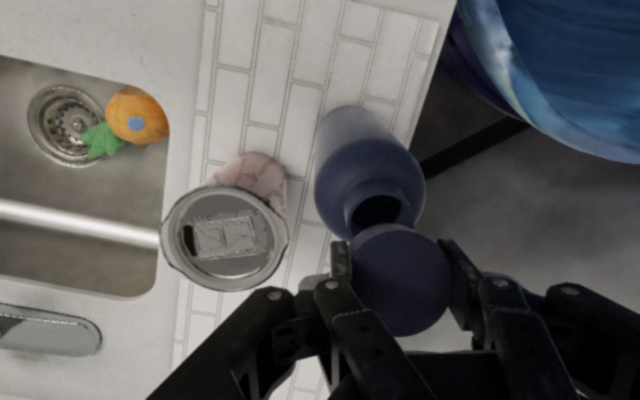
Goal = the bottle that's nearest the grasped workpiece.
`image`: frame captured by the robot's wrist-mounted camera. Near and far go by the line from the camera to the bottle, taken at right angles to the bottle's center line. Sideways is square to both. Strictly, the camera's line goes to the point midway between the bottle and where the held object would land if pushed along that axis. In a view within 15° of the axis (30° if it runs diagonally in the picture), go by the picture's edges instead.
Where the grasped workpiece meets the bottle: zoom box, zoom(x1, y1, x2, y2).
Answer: zoom(290, 150, 500, 360)
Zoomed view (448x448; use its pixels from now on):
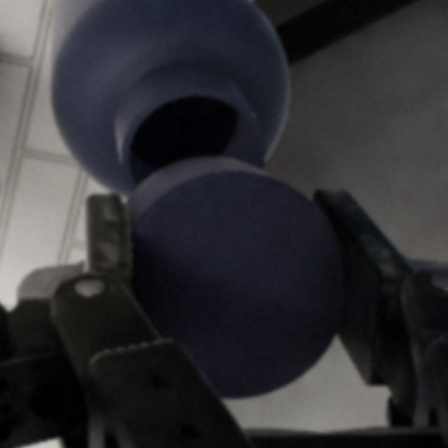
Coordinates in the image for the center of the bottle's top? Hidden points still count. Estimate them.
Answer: (193, 156)
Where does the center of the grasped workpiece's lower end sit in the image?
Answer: (208, 253)
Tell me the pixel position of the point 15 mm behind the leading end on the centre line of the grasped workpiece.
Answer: (221, 270)
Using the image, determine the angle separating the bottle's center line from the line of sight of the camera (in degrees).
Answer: 26
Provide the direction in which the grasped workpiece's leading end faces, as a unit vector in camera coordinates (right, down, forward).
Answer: [0.00, -0.05, 1.00]
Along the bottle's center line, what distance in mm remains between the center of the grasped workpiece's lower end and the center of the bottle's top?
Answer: 34 mm
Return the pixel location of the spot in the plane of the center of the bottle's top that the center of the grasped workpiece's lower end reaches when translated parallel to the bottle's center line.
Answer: (184, 182)
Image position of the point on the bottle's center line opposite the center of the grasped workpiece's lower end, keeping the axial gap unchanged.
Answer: (218, 223)
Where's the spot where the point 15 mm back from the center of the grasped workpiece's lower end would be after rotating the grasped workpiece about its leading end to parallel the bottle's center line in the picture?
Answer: (221, 292)
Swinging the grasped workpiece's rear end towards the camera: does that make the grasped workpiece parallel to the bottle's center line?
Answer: No
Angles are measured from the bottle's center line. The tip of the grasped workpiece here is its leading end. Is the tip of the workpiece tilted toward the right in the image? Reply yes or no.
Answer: no
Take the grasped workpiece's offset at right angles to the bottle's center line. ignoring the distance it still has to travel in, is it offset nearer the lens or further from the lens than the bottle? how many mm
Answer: further from the lens, 6 mm
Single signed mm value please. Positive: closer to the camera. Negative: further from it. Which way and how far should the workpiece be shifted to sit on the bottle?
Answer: 6
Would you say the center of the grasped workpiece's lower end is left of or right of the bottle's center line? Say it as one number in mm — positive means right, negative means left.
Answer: -4
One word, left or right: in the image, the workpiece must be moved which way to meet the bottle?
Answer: right
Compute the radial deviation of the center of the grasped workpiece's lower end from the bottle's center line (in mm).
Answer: 7
